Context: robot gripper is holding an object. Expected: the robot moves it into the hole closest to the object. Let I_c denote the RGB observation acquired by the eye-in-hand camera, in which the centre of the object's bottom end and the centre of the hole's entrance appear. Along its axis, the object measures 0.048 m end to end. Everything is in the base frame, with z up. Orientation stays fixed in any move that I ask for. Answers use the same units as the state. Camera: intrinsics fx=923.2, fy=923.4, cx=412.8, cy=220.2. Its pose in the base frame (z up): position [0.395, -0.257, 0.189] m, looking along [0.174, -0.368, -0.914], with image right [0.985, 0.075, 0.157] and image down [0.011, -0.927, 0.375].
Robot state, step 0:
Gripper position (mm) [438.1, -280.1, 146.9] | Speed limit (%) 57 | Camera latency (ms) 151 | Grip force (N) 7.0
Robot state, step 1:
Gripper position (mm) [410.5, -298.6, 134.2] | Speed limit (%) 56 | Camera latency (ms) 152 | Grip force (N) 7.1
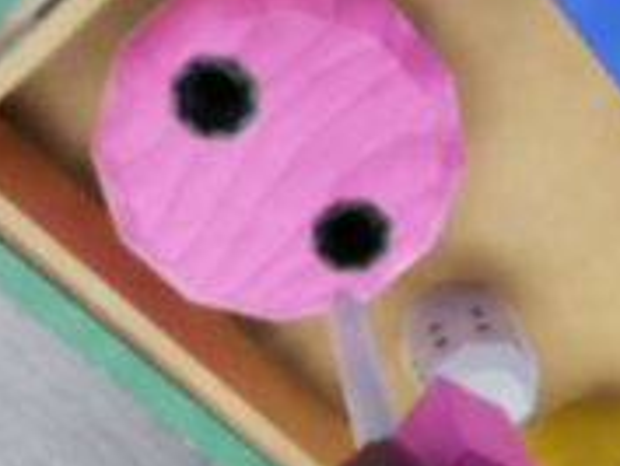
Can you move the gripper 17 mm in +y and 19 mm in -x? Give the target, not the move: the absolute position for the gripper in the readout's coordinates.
[391.5, -281.6, 134.2]
